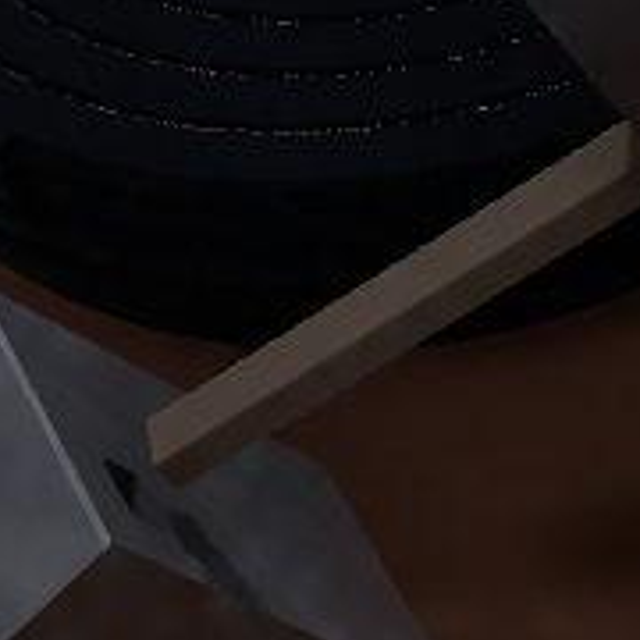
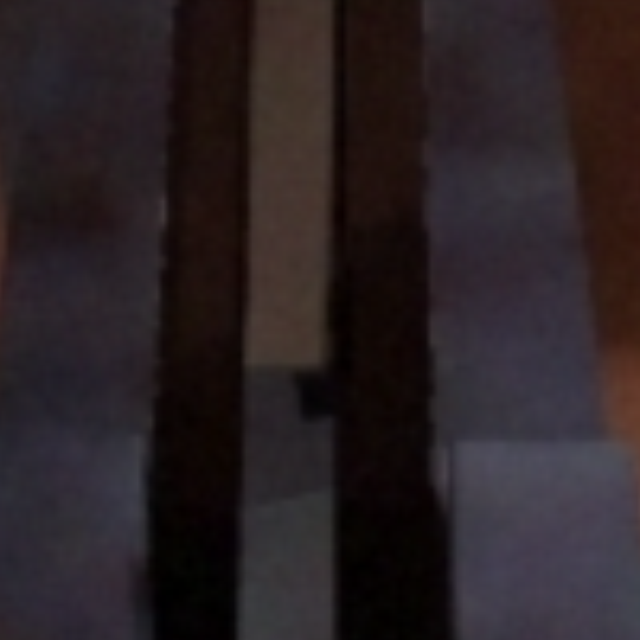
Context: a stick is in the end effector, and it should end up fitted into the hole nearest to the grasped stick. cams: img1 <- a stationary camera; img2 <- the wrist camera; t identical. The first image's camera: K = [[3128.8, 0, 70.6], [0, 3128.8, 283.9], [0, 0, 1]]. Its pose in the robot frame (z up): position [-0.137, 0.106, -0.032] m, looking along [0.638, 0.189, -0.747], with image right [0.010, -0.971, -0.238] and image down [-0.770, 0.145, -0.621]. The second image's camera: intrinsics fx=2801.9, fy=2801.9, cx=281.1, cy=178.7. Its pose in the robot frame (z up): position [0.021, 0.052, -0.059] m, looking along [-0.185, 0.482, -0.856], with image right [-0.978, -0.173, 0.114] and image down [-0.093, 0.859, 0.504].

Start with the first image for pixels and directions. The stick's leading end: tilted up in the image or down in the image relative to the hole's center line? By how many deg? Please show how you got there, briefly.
Leading end at (163, 454)
30 mm back along its center line: (537, 221)
If it were straight, that would be at (484, 149)
The difference has a component of 88.6 px down in the image
At about 15.63 px/mm, that's 88.6 / 15.63 = 5.7 mm
Its tail end leans asin(5.7 / 30) = 11° that way, so its leading end points up in the image
=> up, 11°
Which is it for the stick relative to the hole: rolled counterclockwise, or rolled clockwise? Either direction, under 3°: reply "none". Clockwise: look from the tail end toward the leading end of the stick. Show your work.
Across its leading end, its midline runs from (149, 443) to (176, 466)
Matched to the hole, that would run from (150, 446) to (175, 463)
So it's rolled about 13° clockwise
=> clockwise
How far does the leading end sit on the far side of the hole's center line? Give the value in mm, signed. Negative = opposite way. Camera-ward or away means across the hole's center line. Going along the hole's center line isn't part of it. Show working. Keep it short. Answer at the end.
The first image: leading end at (163, 454), hole at (134, 495)
The second image: leading end at (284, 345), hole at (342, 384)
Let g be the gap along the axis, d the offset away from the first image's camera, and s the offset downward in the first image
s ≈ -0.6 mm
In the first image it looks 3.2 mm out along the axis: 0.95 g + 0.32 d = 3.2
In the second image it looks -2.7 mm across the axis (right is positive): -0.63 d + 0.78 s = -2.7
Solving: g = 2.2 mm, d = 3.5 mm
=> 3.5
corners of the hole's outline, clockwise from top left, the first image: (100, 456), (135, 473), (167, 533), (132, 517)
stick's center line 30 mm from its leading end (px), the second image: (293, 20)
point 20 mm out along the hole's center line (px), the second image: (299, 224)
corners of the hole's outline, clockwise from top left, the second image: (289, 368), (381, 346), (395, 400), (302, 423)
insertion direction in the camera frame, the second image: [0.13, 0.49, 0.86]
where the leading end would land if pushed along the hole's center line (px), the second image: (289, 361)
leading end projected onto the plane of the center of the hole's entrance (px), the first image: (140, 476)
